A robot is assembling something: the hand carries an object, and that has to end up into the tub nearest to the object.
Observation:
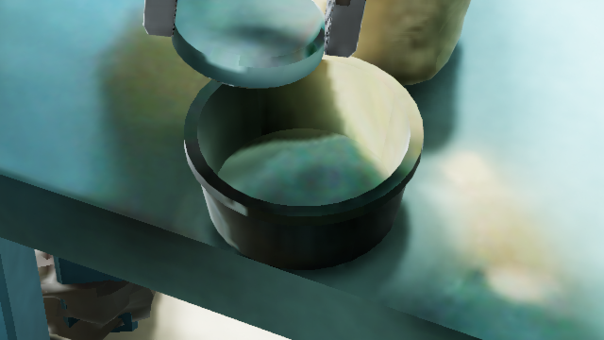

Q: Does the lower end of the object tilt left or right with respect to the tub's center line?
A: Left
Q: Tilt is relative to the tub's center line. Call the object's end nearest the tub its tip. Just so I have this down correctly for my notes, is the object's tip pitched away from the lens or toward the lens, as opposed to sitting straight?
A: Toward
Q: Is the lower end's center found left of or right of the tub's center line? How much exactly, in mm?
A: Left, 16.2 mm
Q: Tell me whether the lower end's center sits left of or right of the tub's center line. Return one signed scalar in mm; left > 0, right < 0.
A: +16.2
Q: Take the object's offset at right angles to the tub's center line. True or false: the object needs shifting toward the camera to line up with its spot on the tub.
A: True
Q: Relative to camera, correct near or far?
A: Near
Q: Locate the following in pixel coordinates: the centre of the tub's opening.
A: (303, 128)
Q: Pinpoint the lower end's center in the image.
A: (247, 45)
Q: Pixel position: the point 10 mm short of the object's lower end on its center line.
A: (251, 16)
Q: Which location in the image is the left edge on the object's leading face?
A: (172, 38)
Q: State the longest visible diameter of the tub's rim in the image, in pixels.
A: 213 px
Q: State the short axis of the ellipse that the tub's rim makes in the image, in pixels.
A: 148 px
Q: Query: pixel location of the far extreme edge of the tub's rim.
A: (301, 57)
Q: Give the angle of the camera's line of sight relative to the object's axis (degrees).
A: 53°
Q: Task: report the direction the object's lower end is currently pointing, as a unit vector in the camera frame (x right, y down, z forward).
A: [-0.13, 0.75, 0.65]
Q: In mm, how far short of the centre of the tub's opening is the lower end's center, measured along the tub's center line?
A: 32.6 mm
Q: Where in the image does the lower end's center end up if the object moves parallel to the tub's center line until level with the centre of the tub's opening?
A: (249, 127)
